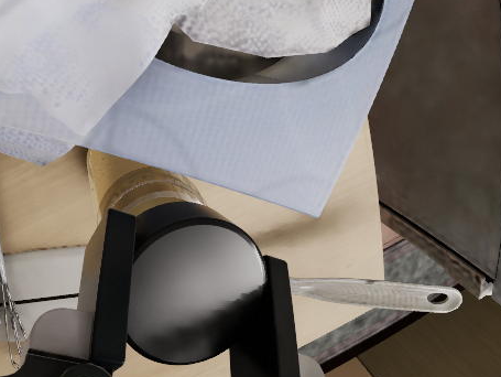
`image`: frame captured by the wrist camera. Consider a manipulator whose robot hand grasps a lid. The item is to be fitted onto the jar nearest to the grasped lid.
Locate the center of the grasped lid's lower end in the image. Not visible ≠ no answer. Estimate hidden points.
(175, 273)
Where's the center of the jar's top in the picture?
(162, 243)
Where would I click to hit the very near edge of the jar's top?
(141, 196)
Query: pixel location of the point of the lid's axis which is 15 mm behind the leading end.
(194, 296)
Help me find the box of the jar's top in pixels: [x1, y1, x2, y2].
[107, 191, 215, 290]
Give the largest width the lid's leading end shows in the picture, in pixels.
147 px
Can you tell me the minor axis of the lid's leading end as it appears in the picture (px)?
129 px
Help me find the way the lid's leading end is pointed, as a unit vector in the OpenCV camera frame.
[-0.34, -0.35, 0.87]
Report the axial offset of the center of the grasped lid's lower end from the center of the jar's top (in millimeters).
21.4 mm
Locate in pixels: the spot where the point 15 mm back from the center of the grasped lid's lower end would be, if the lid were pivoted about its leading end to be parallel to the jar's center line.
(189, 304)
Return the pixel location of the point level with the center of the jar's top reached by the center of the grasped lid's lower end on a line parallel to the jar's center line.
(160, 239)
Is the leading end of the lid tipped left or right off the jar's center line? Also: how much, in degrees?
left, 7°
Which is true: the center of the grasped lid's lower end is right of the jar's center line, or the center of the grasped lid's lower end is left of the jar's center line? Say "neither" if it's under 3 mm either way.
neither
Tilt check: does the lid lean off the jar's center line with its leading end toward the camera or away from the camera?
away
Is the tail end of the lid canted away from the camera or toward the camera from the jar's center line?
toward
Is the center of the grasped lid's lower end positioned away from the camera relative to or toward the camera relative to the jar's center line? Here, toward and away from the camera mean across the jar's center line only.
toward
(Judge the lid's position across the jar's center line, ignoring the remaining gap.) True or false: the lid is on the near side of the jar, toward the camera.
True
